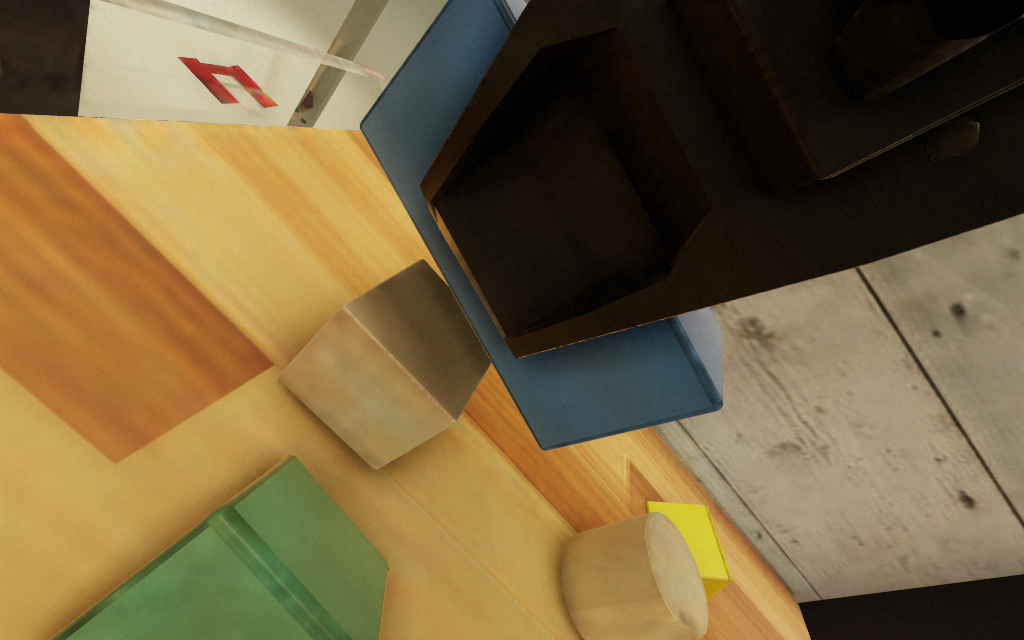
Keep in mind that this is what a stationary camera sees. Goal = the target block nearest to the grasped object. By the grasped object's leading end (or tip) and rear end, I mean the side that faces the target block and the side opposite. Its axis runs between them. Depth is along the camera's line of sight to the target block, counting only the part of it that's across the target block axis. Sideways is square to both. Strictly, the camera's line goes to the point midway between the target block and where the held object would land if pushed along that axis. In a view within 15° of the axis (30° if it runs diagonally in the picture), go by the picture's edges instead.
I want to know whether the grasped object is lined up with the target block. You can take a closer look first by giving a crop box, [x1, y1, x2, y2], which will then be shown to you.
[270, 50, 720, 500]
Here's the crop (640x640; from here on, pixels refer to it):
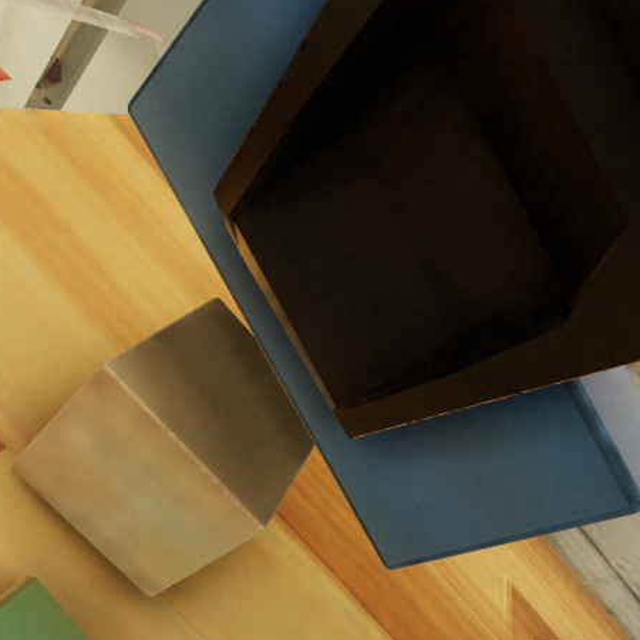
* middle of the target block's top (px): [239, 397]
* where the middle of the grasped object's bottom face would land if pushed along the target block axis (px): [238, 388]
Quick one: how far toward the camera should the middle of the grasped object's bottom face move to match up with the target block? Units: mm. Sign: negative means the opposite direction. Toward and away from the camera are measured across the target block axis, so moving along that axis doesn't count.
+1.2
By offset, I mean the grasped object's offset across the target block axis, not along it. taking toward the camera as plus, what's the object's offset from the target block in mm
-1.2 mm
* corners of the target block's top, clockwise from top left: [99, 361], [217, 291], [333, 420], [267, 534]
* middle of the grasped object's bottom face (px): [320, 320]
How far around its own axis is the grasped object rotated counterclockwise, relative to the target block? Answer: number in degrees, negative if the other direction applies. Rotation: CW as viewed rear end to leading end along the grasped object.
-13
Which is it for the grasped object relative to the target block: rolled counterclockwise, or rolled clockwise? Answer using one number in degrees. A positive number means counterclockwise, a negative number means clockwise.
-13
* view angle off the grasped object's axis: 57 deg
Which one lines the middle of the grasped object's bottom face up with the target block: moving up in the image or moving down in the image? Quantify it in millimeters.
1.1 mm down
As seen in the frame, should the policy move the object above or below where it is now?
Below
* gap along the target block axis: 18.0 mm
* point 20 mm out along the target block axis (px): [332, 321]
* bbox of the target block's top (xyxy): [99, 291, 333, 534]
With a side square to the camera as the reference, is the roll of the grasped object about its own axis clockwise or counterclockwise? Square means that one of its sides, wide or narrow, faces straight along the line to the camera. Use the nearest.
clockwise
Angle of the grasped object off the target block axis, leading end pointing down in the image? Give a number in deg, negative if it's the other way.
-6
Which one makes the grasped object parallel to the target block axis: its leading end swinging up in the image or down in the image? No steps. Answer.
down
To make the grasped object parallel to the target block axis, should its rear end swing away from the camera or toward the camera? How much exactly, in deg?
6 deg away
